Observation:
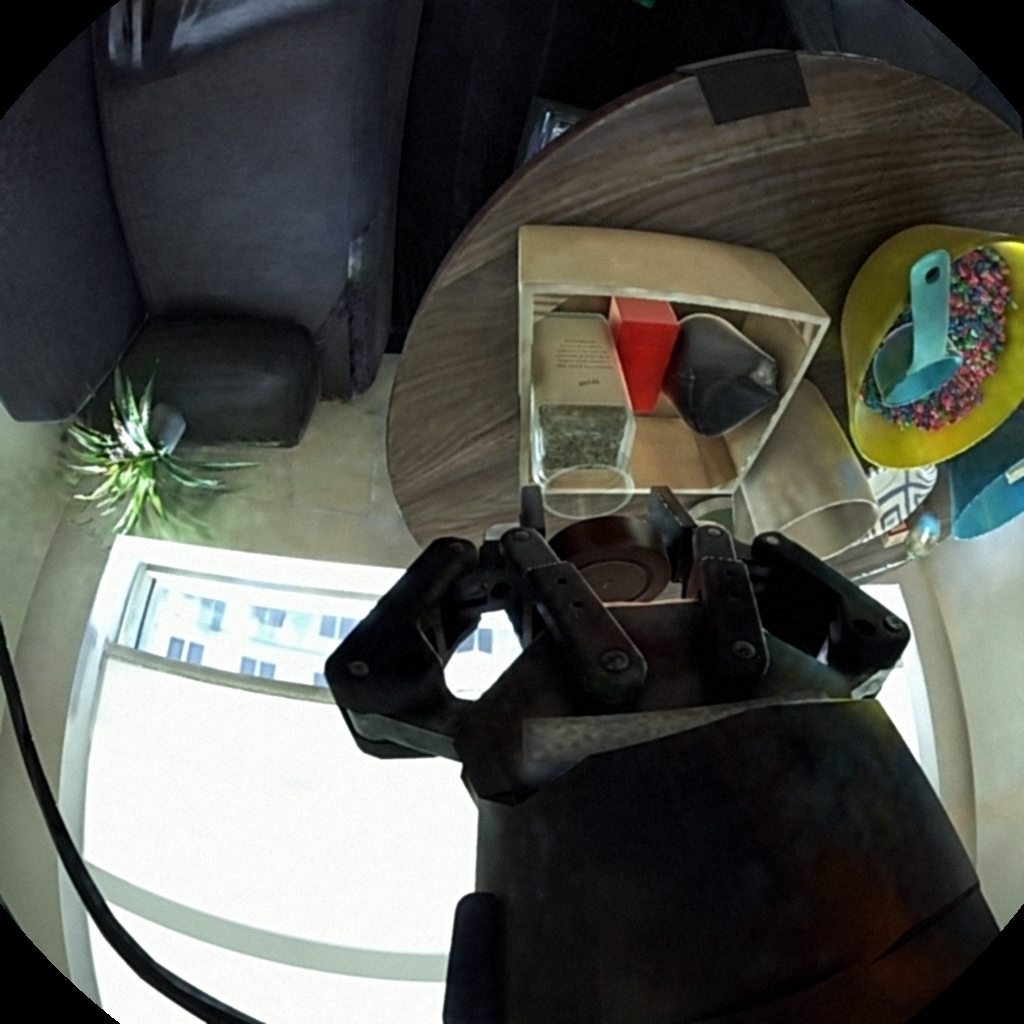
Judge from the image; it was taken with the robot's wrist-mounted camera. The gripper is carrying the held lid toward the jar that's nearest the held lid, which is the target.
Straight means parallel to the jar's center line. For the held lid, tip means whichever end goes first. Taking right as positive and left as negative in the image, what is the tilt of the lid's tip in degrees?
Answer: -2°
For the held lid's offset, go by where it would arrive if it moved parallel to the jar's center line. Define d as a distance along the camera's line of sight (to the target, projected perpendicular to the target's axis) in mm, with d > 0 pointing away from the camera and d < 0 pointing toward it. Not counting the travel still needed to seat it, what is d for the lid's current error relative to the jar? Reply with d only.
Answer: -4
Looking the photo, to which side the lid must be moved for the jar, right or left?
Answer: Left
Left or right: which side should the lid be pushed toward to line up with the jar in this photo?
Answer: left
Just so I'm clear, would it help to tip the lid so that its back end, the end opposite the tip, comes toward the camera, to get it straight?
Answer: No
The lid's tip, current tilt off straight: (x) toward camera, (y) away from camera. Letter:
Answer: y
